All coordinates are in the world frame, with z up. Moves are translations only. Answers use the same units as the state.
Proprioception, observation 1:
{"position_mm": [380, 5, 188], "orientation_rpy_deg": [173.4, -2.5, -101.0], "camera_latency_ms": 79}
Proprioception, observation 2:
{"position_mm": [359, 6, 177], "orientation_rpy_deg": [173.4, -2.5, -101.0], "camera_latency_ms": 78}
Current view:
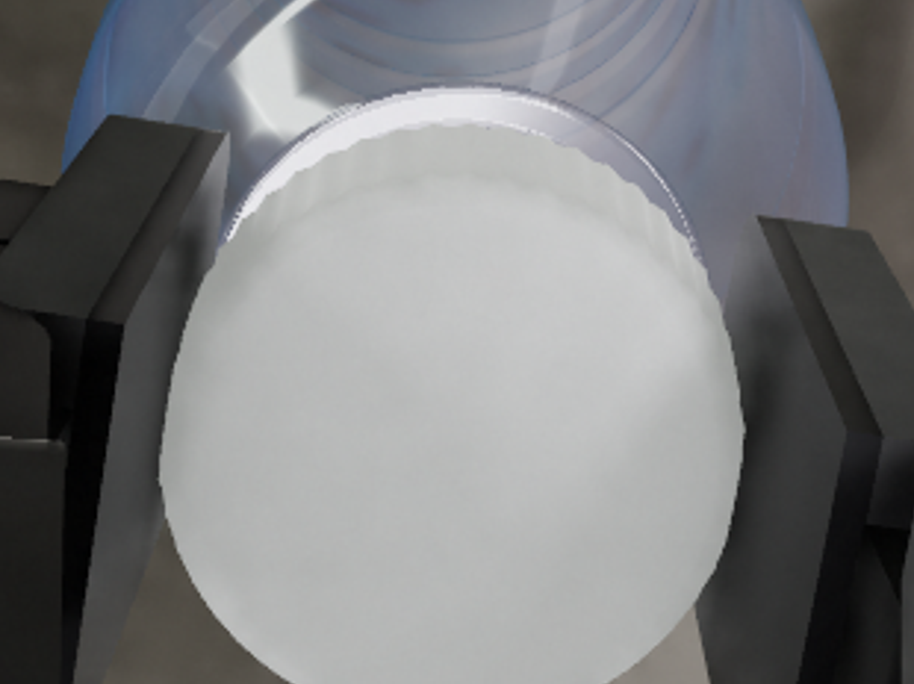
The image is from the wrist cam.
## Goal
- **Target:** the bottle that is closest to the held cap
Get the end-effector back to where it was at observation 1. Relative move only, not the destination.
[21, -1, 11]

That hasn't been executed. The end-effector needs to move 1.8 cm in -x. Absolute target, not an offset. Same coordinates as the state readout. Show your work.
Now at [359, 6, 177]
Move by [-18, 0, 0]
x: 359 - 18 = 341
y: 6 + 0 = 6
z: 177 + 0 = 177
Answer: [341, 6, 177]
